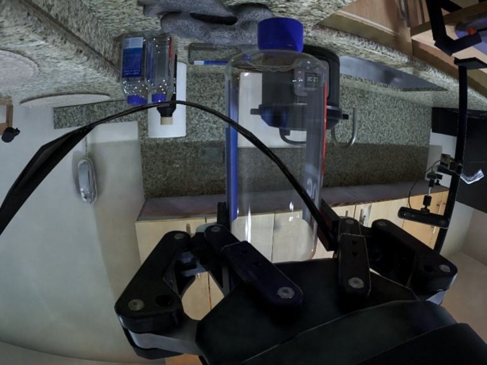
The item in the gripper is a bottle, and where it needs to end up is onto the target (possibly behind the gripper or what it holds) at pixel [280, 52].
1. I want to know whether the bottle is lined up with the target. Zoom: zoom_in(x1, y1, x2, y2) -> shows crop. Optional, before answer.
zoom_in(170, 30, 390, 250)
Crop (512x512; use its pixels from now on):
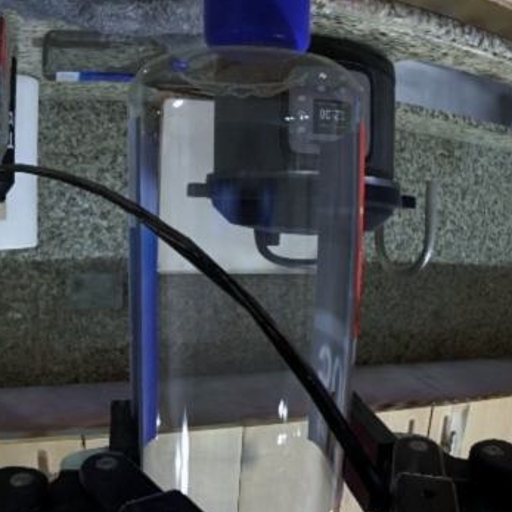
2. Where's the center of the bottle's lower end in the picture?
(243, 67)
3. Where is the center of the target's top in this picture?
(257, 52)
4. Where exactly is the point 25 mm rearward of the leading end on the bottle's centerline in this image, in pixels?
(243, 154)
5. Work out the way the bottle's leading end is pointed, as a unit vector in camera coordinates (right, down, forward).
[0.00, -0.97, -0.25]
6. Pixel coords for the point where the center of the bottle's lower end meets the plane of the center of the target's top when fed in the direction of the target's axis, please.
(243, 46)
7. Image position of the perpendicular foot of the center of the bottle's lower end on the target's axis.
(257, 73)
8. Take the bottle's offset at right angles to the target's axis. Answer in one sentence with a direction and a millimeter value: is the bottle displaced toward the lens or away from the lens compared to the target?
It is displaced 5.8 mm toward the lens.
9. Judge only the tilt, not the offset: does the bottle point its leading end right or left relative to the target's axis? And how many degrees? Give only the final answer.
1° left
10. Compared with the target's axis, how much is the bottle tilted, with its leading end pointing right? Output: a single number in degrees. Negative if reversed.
-1
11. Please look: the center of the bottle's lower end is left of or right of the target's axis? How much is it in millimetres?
4.0 mm left
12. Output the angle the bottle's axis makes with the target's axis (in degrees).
1
